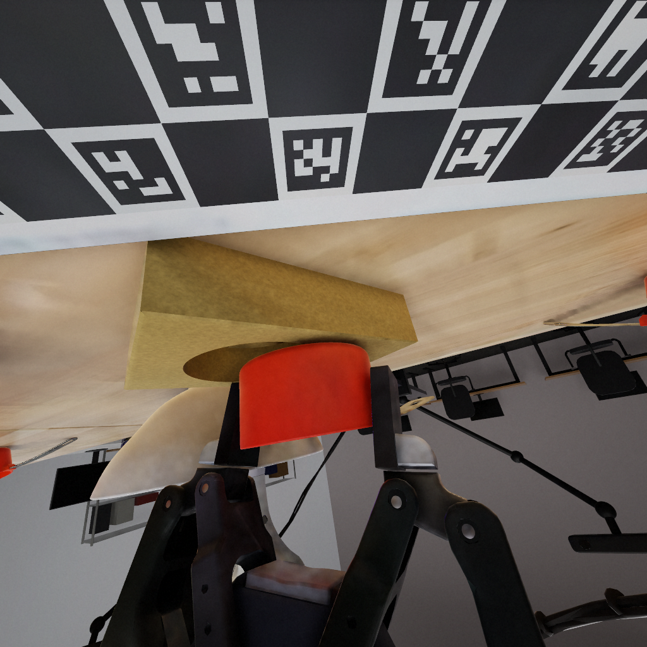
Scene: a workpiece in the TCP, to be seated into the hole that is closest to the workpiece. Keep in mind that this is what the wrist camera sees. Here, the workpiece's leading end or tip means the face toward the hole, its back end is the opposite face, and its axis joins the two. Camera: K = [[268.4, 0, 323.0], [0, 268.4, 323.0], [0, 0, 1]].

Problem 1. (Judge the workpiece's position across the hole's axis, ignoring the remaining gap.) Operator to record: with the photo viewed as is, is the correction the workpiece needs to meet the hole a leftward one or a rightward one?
Leftward
